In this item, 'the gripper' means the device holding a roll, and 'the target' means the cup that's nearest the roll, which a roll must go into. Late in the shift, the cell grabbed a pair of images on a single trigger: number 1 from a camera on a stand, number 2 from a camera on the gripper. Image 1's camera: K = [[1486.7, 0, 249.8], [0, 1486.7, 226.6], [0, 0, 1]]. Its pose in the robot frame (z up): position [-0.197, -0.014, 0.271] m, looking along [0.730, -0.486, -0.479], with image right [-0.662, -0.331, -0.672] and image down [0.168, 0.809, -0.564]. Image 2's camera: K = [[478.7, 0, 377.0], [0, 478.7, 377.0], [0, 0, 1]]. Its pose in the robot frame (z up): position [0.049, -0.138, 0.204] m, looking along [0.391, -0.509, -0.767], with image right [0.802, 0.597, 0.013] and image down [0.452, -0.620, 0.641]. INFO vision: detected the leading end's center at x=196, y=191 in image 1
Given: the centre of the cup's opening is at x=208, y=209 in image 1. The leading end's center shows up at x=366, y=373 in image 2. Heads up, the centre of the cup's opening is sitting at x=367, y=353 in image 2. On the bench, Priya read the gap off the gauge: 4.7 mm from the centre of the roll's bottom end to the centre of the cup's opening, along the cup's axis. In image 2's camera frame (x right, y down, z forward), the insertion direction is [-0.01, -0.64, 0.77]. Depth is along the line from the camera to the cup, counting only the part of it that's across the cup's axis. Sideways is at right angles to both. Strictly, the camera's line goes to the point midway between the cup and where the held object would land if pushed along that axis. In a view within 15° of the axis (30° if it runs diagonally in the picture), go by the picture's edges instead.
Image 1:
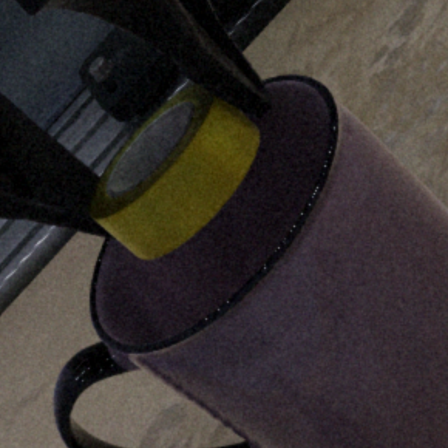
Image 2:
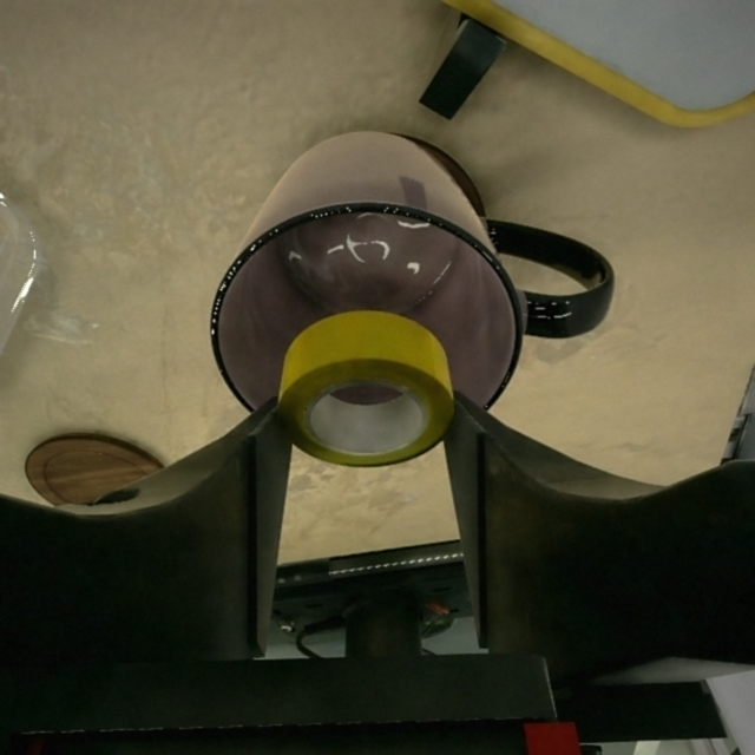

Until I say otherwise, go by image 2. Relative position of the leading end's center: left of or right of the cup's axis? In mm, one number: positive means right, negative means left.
-0.4
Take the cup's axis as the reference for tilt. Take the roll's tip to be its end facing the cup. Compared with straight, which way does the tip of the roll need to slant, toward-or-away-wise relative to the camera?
Away from the camera
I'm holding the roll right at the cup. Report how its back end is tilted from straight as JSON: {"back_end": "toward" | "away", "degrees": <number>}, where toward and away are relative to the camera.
{"back_end": "away", "degrees": 8}
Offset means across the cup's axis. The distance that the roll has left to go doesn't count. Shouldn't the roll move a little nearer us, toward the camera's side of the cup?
Yes
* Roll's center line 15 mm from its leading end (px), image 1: x=156, y=155
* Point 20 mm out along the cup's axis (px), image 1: x=156, y=165
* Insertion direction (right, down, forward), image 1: [0.67, 0.56, 0.48]
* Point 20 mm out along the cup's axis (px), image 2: x=367, y=399
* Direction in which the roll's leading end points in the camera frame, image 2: [-0.02, -0.74, 0.68]
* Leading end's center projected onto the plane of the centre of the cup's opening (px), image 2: x=366, y=363
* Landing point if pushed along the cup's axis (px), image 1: x=208, y=201
